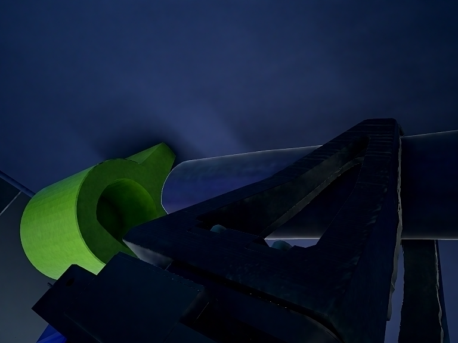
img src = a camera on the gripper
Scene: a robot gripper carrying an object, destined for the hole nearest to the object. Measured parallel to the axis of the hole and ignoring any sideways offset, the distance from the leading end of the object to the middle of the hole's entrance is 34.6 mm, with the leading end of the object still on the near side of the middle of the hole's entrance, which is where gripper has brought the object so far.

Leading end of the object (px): (188, 198)
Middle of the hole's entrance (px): (128, 213)
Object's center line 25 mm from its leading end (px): (231, 196)
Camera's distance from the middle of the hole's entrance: 23.1 cm
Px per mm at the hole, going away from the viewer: 1.7
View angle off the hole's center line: 36°
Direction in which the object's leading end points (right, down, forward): [-0.75, 0.07, 0.65]
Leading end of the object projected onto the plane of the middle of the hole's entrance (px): (142, 212)
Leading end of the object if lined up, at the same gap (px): (174, 200)

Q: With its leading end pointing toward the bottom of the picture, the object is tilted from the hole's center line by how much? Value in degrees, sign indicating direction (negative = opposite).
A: -9

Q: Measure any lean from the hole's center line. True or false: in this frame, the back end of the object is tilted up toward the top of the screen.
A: False

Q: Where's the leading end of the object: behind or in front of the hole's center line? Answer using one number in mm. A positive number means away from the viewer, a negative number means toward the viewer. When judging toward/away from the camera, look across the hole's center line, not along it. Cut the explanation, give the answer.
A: 8.3

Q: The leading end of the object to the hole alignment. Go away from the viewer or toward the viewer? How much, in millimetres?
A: 8.3 mm toward
